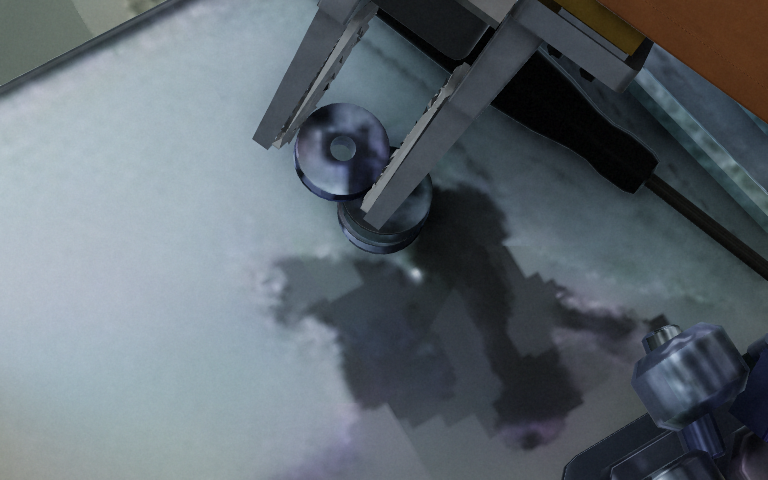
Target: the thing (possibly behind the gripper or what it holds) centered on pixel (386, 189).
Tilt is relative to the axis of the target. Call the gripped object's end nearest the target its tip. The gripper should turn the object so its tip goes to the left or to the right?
So the tip goes to the right.
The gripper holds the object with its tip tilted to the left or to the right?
The tip is tilted to the left.
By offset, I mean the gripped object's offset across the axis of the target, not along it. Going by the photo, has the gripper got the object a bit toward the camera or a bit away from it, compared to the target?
A bit away from the camera, 7 mm.
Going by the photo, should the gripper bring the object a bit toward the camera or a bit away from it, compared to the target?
A bit toward the camera, 7 mm.
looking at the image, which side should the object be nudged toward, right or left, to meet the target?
right
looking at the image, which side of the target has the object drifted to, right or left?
left
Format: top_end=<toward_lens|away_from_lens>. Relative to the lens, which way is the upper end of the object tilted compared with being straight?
top_end=toward_lens
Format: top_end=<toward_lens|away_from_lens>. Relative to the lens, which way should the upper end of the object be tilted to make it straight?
top_end=away_from_lens
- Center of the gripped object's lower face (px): [339, 156]
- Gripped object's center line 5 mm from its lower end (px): [341, 152]
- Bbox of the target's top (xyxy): [340, 145, 433, 234]
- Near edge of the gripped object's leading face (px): [336, 202]
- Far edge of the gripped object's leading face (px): [341, 111]
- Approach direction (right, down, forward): [-0.02, 0.23, 0.97]
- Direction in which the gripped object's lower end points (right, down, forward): [-0.13, 0.17, 0.98]
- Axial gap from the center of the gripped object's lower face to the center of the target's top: 2 mm
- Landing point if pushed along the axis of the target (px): [339, 159]
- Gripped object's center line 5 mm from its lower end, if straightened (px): [339, 150]
